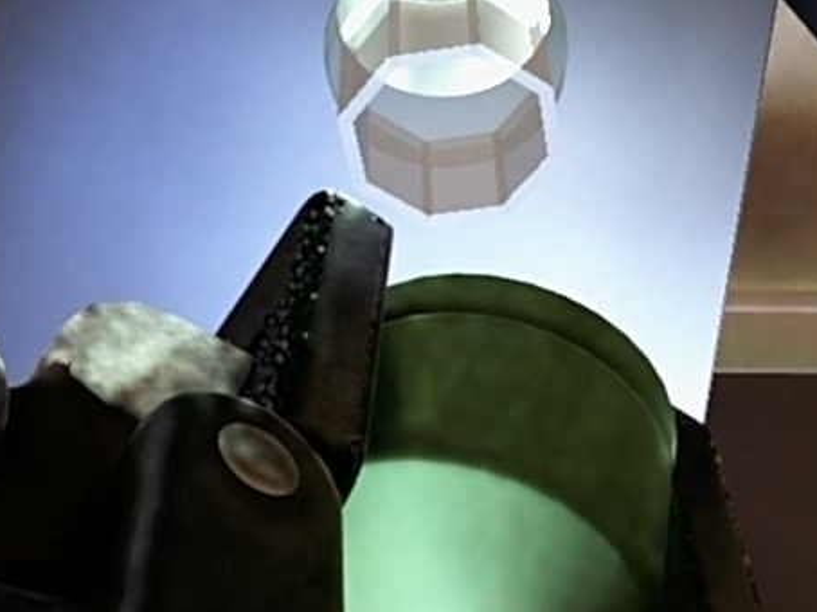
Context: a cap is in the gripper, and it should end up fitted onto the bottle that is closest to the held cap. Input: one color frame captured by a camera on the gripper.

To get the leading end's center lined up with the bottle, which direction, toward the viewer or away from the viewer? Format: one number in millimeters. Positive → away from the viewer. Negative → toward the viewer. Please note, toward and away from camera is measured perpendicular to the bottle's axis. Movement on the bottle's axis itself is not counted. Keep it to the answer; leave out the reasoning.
-0.6

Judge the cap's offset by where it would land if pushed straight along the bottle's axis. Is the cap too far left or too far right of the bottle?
right

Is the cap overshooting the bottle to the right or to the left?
right

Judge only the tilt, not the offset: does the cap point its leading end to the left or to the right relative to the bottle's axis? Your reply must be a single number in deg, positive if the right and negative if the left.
13

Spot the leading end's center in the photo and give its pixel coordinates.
[493, 408]

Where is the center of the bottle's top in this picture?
[450, 139]

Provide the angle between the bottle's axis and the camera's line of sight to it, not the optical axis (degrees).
37°

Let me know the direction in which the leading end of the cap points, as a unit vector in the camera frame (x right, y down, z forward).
[0.22, -0.50, 0.84]

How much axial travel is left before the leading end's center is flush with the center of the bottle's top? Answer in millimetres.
33.4 mm

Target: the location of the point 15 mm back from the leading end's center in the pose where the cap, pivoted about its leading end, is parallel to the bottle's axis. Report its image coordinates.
[507, 580]

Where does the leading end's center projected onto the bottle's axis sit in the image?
[465, 404]

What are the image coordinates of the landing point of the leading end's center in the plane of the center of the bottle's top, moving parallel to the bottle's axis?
[473, 142]

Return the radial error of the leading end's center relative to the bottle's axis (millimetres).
2.2 mm
